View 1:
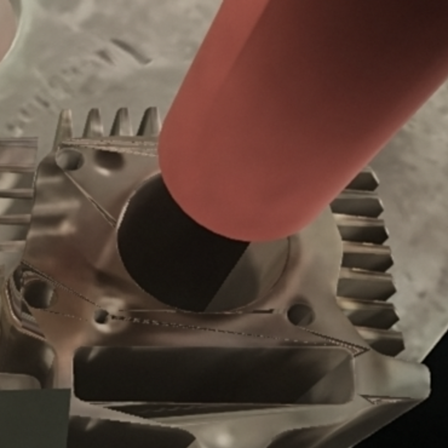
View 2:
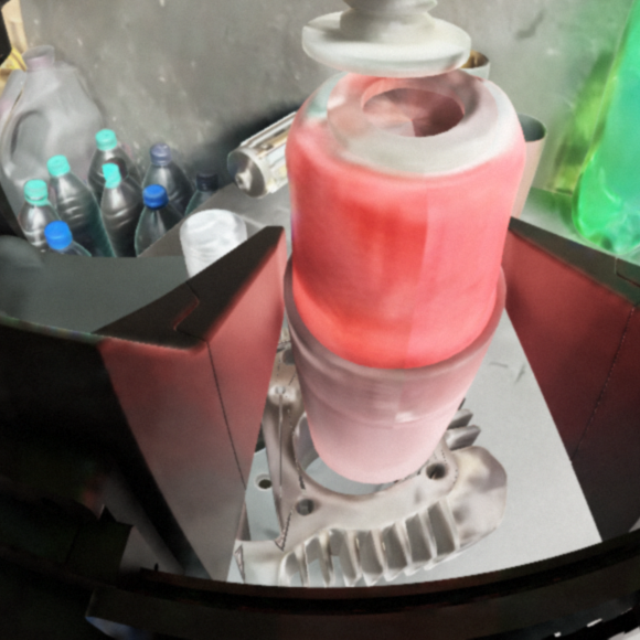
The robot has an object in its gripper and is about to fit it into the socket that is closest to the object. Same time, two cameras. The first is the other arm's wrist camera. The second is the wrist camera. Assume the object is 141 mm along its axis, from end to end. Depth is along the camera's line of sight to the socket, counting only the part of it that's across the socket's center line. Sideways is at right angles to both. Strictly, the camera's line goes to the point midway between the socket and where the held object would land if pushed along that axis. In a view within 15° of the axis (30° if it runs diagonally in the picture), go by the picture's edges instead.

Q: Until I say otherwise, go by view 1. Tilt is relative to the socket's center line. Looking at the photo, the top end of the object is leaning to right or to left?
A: right

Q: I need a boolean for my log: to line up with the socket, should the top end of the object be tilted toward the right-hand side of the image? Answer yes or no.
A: no

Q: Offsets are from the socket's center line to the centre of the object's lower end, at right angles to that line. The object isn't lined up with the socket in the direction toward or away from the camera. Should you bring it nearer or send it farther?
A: Nearer

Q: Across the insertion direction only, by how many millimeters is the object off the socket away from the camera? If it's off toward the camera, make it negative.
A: +6 mm
